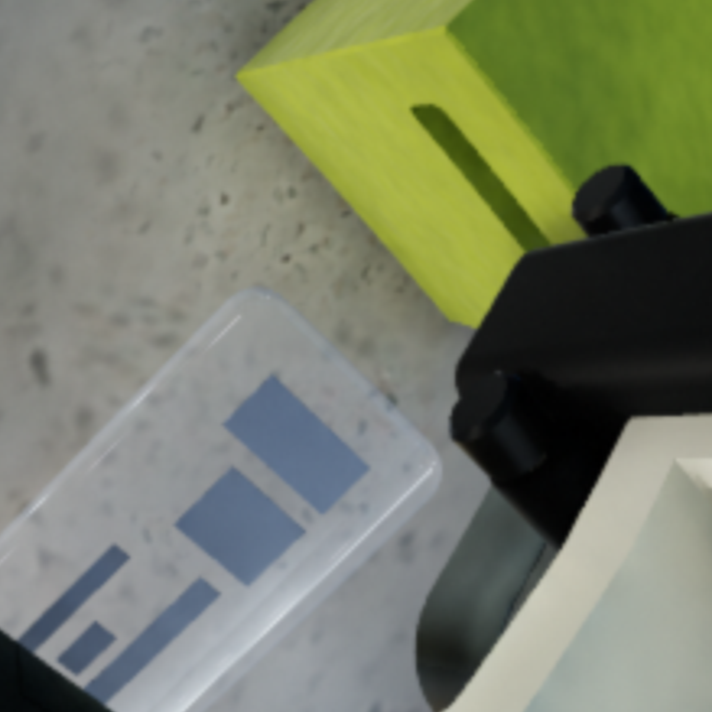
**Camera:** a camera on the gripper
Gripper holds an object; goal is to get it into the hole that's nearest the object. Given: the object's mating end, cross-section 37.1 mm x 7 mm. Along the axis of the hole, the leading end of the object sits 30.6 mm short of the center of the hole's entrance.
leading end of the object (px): (361, 372)
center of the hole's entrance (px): (514, 219)
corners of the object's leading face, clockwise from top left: (262, 276), (437, 446), (454, 466), (273, 289)
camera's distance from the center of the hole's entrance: 16.9 cm
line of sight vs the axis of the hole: 71°
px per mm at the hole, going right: 7.5
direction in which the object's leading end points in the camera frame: [0.68, -0.70, -0.23]
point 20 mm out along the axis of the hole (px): (414, 323)
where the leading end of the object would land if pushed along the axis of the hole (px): (521, 206)

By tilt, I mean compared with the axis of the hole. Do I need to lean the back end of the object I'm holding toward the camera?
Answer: Yes.

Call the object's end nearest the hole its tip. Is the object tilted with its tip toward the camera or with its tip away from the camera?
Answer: It's tilted 10° with its tip toward the camera.

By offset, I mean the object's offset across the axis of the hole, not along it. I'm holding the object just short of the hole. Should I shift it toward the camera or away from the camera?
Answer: I should shift it away from the camera.

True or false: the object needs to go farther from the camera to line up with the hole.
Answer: True

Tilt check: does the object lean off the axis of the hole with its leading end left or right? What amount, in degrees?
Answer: 0°

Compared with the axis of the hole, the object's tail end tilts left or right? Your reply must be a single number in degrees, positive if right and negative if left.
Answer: 0

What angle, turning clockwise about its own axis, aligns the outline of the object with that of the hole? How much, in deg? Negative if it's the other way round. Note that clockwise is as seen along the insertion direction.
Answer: -1

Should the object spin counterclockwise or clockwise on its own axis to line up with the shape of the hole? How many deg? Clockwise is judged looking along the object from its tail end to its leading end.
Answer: counterclockwise, 1°
